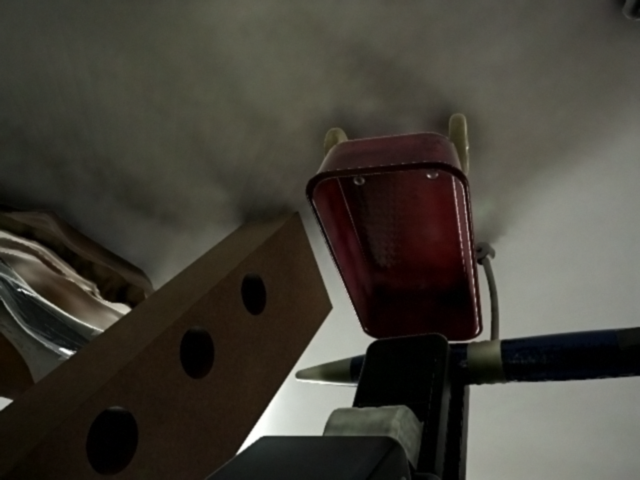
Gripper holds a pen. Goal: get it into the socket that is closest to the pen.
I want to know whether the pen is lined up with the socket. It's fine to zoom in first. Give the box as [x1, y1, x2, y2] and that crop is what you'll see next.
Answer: [120, 190, 410, 480]
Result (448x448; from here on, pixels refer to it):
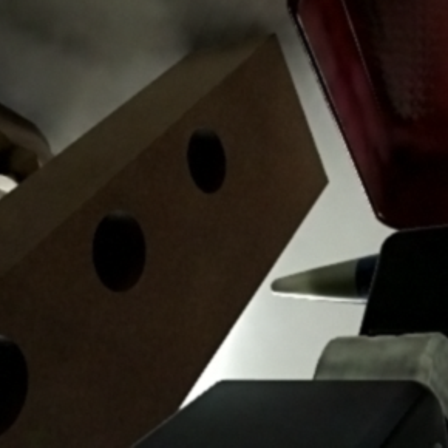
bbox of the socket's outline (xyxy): [92, 210, 145, 292]
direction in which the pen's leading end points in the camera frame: [-0.88, 0.17, 0.44]
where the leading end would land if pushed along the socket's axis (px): (146, 296)
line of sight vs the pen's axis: 60 degrees
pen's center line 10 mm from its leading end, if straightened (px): (320, 284)
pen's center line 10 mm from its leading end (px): (320, 283)

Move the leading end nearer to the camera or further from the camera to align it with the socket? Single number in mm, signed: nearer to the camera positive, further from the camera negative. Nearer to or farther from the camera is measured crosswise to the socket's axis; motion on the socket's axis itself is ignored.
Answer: 7.7

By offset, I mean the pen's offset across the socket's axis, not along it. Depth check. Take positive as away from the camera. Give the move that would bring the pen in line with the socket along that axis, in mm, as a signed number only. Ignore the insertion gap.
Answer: -7.7

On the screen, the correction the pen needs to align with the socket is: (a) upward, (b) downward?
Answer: (a) upward

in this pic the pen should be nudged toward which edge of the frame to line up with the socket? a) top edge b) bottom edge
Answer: a
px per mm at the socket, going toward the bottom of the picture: 5.1
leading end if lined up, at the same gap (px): (249, 237)

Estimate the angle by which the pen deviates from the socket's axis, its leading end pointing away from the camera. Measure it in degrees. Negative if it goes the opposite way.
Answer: 0
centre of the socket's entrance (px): (120, 251)
